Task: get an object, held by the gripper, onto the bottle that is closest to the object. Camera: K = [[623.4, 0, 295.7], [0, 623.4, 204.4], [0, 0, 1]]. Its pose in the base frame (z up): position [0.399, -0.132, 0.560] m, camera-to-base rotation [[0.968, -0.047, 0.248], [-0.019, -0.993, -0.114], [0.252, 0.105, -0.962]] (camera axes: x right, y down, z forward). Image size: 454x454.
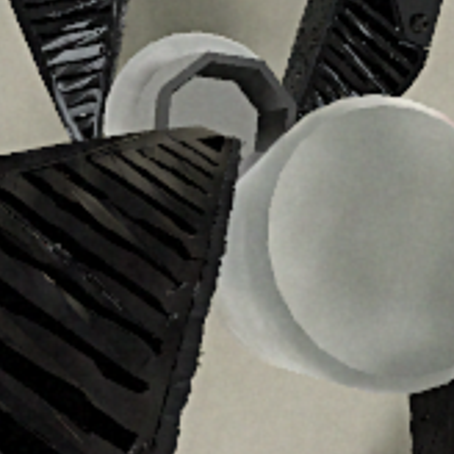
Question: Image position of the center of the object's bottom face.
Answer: [307, 262]

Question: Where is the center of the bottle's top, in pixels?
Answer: [228, 123]

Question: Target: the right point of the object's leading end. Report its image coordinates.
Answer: [403, 257]

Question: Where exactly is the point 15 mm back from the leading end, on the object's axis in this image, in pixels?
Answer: [351, 250]

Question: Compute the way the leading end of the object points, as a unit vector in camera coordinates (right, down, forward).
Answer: [-0.29, 0.17, 0.94]

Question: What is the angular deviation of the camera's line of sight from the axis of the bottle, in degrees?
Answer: 9°

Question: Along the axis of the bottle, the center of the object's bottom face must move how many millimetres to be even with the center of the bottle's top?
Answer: Unclear from nearly end-on: about 9 to 20 mm. A side view would settle it.

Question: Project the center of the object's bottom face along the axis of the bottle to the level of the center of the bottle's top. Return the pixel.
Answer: [276, 240]

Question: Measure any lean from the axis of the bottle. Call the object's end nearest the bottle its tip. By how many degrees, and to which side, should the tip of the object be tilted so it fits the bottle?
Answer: 3° to the right

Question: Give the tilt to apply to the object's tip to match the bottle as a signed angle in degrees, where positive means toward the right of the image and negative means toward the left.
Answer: +3°

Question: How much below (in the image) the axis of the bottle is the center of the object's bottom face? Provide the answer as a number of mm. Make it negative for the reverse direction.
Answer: 17.9

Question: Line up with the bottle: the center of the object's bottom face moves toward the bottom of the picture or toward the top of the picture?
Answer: up

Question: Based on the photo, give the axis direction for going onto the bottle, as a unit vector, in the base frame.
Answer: [0.00, 0.00, -1.00]

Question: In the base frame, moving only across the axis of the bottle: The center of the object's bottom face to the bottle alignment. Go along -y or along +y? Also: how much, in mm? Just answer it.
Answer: +y, 18.0 mm

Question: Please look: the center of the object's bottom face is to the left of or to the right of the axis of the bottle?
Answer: right

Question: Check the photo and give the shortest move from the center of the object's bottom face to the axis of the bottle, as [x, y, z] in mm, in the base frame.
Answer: [-6.9, 18.0, 0.0]

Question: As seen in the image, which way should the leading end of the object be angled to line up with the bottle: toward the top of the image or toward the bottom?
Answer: top

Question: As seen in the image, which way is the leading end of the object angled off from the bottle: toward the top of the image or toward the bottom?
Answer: bottom

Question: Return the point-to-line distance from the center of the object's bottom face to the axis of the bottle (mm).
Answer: 19.3 mm
